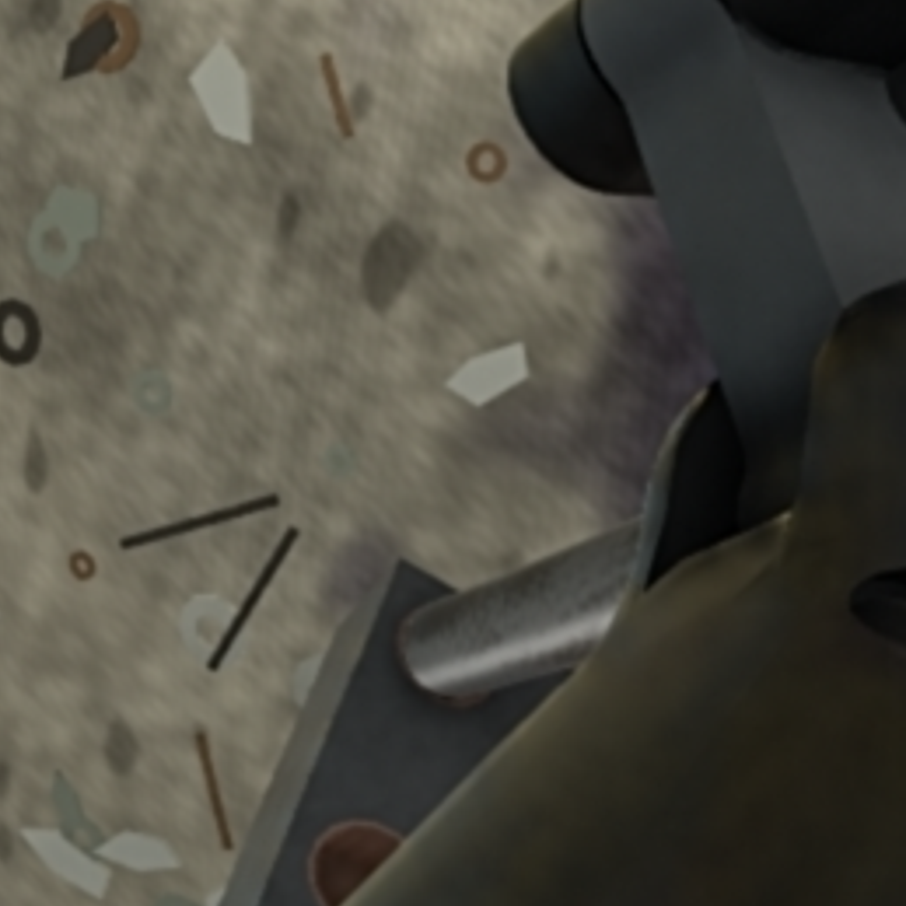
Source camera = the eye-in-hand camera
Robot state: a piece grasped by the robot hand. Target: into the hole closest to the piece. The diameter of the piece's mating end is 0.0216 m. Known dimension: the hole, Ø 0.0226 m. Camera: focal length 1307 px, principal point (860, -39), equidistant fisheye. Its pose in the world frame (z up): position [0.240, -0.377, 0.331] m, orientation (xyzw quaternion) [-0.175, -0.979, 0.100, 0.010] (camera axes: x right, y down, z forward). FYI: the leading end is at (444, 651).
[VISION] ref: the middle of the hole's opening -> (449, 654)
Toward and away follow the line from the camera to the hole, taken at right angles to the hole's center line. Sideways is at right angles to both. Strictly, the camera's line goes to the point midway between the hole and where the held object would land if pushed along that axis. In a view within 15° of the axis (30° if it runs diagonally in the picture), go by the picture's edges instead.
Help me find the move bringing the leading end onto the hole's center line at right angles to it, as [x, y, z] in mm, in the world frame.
[-2.1, 0.4, -3.1]

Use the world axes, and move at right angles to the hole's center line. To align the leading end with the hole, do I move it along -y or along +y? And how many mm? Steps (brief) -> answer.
Move right ≈ 1.2 mm, along [-0.42, 0.91, 0.01]
Move to the far side ≈ 3.6 mm, along [-0.46, -0.21, -0.87]
y: 1.2 × 0.91 + 3.6 × -0.21 = 0.3 mm
Answer: +y, 0.3 mm

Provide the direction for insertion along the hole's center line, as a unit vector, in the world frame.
[0.78, 0.37, -0.50]

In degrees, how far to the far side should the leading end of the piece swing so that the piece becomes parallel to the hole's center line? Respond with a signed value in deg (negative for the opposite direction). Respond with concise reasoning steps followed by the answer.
Leading end at (444, 651)
50 mm back along its center line: (568, 608)
If it were straight, that would be at (547, 556)
The difference has a component of 17.6 px to the near side
At about 3.97 px/mm, that's 17.6 / 3.97 = 4.4 mm
Its tail end leans asin(4.4 / 50) = 5° that way, so its leading end points to the far side
Answer: -5

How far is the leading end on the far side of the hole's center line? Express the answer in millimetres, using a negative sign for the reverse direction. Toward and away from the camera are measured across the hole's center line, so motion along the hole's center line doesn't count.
-3.6

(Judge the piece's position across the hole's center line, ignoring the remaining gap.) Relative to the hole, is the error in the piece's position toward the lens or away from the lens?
Toward the lens

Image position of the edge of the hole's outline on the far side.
(479, 627)

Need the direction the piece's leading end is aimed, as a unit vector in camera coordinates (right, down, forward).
[-0.69, 0.54, 0.48]

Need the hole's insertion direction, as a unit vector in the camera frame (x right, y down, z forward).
[-0.60, 0.71, 0.38]

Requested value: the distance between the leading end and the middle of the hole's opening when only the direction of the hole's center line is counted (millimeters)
4.9 mm

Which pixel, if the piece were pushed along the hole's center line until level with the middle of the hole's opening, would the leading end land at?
(435, 659)

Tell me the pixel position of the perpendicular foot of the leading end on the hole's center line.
(458, 646)
